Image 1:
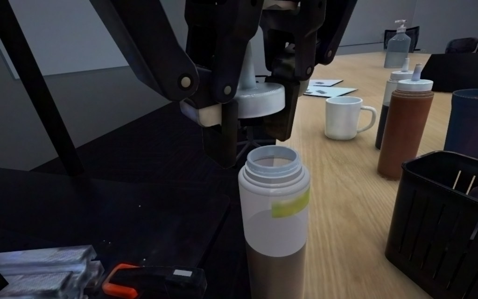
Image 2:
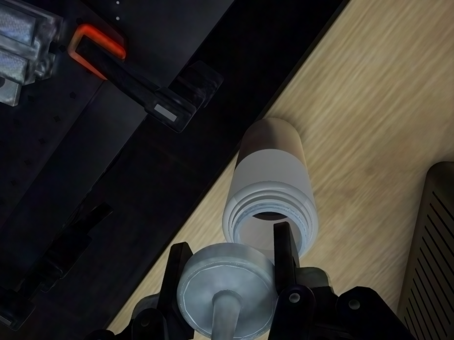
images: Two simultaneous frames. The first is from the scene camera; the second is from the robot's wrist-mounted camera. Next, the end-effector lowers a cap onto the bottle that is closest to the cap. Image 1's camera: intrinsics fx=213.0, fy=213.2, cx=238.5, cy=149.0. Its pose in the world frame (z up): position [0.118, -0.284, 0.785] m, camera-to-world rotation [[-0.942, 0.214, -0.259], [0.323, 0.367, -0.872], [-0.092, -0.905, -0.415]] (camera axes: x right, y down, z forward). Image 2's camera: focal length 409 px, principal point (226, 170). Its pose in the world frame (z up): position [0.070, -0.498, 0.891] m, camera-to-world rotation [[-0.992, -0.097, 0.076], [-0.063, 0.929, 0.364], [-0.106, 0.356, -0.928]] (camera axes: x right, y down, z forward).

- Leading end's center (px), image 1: (248, 107)
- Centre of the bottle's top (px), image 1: (272, 155)
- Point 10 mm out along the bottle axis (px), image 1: (272, 141)
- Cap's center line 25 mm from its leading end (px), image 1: (245, 60)
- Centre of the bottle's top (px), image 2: (269, 240)
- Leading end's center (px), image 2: (230, 285)
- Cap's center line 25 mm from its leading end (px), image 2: (223, 330)
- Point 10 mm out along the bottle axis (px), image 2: (269, 252)
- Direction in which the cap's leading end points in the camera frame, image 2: [0.11, -0.36, 0.93]
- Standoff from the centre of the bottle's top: 34 mm
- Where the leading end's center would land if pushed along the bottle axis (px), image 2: (237, 240)
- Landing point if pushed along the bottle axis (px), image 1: (252, 161)

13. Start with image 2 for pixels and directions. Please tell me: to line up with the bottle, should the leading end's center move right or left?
Right

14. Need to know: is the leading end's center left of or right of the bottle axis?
Left

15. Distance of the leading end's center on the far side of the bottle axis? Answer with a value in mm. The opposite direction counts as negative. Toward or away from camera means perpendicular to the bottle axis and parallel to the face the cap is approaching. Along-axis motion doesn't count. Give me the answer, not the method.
2

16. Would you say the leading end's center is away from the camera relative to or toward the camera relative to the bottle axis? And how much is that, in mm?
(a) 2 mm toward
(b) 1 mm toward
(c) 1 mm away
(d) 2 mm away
d

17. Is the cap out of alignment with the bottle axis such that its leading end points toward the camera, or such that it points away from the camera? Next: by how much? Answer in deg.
0°

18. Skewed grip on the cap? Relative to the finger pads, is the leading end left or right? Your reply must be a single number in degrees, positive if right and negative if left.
0
